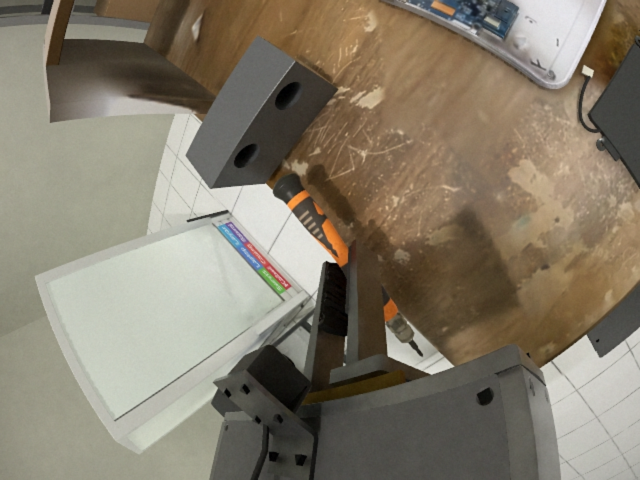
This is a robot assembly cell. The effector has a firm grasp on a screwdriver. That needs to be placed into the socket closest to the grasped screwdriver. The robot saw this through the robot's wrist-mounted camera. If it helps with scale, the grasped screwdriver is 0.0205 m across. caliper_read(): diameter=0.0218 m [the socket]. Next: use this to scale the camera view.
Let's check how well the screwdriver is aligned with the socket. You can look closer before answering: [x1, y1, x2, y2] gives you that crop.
[190, 110, 400, 320]
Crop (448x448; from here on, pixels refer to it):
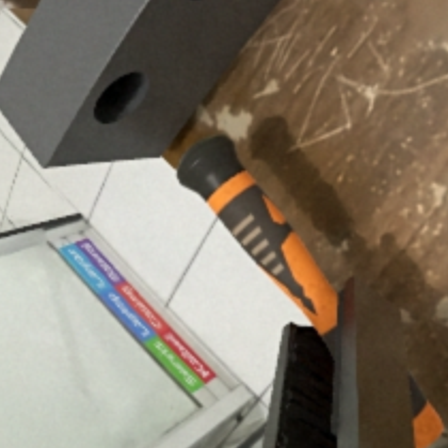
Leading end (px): (193, 146)
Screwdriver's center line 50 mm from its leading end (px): (298, 276)
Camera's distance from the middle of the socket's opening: 19.4 cm
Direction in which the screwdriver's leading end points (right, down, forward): [-0.62, -0.78, 0.01]
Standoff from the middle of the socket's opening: 30.2 mm
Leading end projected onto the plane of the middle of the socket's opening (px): (136, 83)
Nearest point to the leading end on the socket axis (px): (178, 161)
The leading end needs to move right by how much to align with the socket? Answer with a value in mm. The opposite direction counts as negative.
-6.4
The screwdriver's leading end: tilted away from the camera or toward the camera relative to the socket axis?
Toward
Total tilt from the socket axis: 9°
